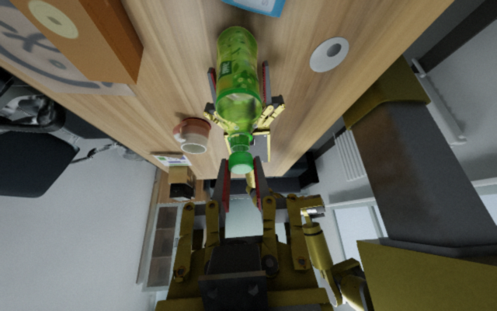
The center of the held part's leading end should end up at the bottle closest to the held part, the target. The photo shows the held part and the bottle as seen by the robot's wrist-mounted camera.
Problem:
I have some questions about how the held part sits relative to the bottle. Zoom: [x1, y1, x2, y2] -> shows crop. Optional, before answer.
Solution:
[200, 110, 300, 210]
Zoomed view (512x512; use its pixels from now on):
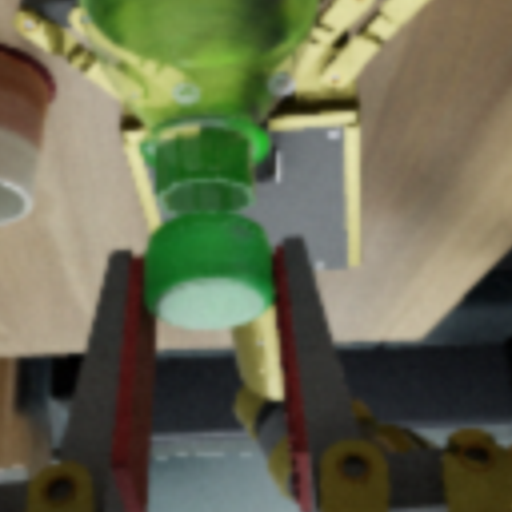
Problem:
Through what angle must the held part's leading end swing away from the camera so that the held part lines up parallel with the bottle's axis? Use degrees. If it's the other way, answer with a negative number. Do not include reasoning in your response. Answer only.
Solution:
-9
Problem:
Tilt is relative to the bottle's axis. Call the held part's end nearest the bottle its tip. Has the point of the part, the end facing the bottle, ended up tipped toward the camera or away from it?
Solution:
Away from it
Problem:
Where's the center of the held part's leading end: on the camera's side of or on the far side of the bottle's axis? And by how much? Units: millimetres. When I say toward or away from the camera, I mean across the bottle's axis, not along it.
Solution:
Unclear from this view: somewhere between 8.0 mm to the camera's side and 2.0 mm to the far side. A closer look or another angle would help.
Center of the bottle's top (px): (206, 199)
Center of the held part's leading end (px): (208, 241)
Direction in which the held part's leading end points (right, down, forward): [-0.06, -0.86, 0.51]
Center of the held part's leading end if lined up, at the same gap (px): (208, 242)
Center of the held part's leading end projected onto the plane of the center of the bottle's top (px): (206, 199)
